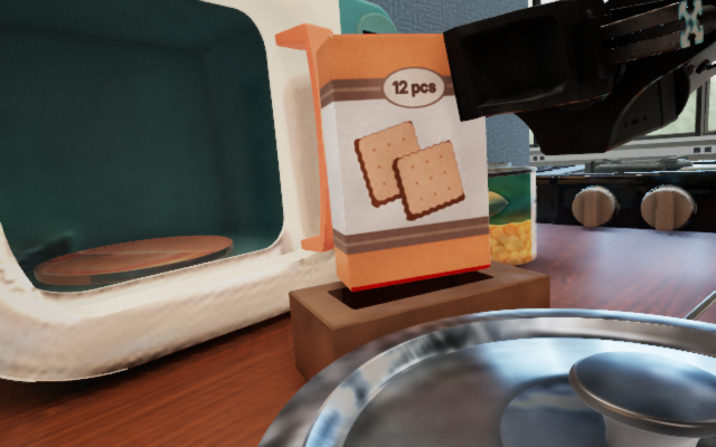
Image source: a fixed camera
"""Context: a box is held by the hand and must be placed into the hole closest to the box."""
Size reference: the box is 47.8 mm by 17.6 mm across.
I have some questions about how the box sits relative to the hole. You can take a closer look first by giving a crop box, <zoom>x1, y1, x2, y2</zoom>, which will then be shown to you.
<zoom>210, 40, 570, 400</zoom>
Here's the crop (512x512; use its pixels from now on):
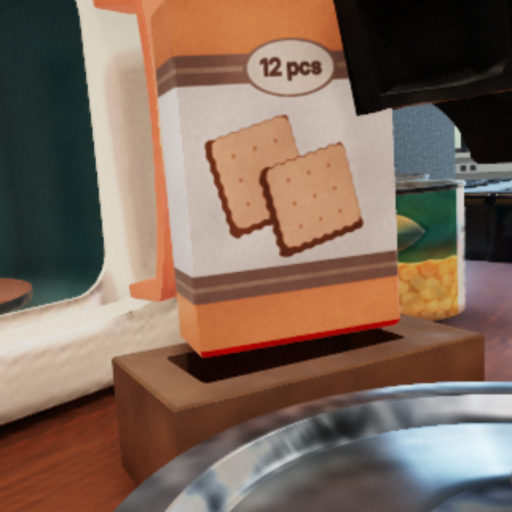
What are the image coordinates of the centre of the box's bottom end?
(289, 332)
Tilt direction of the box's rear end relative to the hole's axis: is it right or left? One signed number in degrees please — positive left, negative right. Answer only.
1
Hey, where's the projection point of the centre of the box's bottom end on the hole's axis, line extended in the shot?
(286, 335)
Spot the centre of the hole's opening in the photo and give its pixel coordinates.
(287, 347)
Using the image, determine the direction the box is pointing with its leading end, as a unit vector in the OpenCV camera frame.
[0.08, 0.98, 0.16]
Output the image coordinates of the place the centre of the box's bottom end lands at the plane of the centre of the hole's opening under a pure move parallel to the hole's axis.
(290, 344)
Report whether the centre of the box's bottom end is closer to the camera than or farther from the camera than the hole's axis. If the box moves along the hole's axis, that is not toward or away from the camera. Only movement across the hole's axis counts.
farther
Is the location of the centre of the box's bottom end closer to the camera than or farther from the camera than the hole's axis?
farther
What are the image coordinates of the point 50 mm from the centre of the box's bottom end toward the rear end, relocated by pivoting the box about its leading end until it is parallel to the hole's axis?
(277, 111)
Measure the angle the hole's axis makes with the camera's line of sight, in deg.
73 degrees
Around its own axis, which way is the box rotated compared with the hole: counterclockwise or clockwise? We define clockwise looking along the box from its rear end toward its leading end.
clockwise
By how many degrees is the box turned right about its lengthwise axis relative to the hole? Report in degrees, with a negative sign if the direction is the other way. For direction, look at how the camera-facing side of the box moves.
-9
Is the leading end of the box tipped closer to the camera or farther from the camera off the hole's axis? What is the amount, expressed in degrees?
farther, 1 degree
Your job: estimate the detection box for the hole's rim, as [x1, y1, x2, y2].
[164, 319, 407, 384]
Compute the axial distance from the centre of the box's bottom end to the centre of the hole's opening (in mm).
3 mm
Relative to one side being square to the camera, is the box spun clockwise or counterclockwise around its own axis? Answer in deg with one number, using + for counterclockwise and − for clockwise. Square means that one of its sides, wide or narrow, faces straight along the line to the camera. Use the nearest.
23
